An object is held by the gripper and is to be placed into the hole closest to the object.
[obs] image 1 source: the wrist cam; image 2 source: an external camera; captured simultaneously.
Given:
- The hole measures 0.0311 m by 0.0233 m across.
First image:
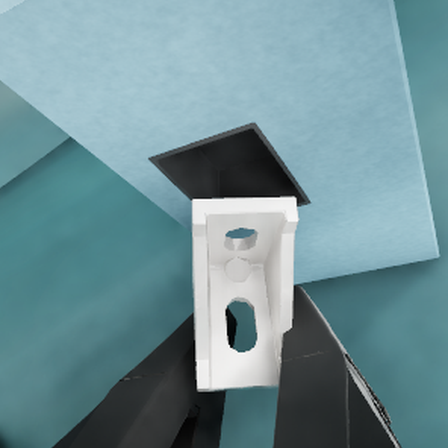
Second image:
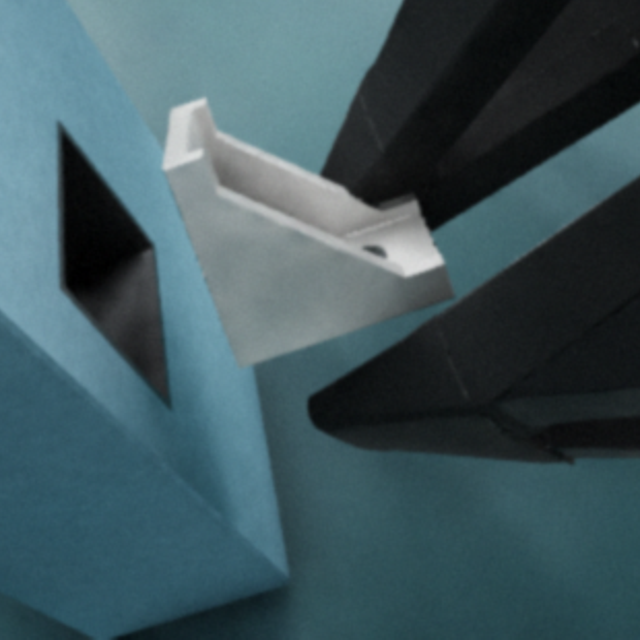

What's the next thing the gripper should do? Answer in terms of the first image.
Roll the object 28° counterclockwise, as seen from its tail end. Then push it straight in.
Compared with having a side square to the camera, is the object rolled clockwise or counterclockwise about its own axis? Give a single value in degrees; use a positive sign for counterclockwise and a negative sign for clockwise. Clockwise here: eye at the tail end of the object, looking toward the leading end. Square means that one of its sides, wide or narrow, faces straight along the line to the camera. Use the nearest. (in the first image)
-6
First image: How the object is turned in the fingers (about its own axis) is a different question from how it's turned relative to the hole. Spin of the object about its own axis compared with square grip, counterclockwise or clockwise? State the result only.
clockwise
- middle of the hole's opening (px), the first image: (234, 183)
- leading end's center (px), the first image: (238, 231)
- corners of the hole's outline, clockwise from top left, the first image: (152, 161), (256, 126), (305, 201), (219, 223)
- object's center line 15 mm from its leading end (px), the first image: (244, 304)
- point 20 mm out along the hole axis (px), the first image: (238, 268)
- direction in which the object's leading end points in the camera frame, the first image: [-0.05, -0.84, 0.55]
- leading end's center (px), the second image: (202, 231)
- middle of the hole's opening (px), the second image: (115, 265)
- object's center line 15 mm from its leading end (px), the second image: (314, 195)
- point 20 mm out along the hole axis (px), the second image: (262, 216)
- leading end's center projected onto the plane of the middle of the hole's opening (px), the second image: (114, 261)
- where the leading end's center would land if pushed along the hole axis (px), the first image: (236, 182)
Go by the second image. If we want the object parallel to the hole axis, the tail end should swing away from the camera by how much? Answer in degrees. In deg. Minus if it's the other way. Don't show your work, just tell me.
-2
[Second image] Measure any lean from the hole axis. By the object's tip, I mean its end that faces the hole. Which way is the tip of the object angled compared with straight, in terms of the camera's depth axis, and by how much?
Toward the camera, 2°
